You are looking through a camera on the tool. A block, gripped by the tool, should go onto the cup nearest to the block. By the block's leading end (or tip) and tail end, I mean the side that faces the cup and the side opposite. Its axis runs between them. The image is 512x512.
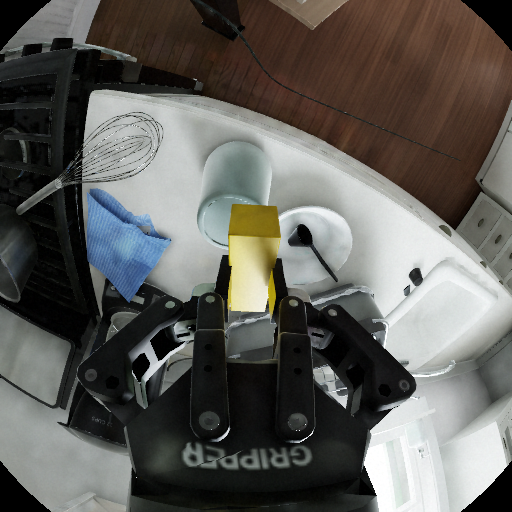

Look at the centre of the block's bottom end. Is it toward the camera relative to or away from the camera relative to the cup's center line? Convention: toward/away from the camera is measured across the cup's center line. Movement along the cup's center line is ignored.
Away
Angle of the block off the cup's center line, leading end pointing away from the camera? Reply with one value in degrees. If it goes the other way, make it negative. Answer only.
-10
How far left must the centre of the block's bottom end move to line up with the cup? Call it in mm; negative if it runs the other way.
16.3
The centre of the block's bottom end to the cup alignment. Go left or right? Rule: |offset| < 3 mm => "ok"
Left
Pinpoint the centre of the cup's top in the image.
(230, 223)
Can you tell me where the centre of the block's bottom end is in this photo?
(250, 251)
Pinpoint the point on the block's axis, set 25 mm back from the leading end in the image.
(250, 280)
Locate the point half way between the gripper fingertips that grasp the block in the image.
(250, 268)
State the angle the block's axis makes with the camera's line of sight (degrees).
48°
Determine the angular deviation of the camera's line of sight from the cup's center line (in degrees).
31°
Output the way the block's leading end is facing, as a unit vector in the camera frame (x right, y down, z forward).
[-0.01, -0.75, 0.66]
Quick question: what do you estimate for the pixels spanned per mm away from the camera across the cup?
1.1
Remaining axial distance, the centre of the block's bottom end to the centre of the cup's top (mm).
32.3 mm
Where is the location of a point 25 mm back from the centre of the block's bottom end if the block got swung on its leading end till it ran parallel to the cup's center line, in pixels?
(250, 275)
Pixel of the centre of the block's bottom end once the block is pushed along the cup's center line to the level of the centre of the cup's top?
(250, 227)
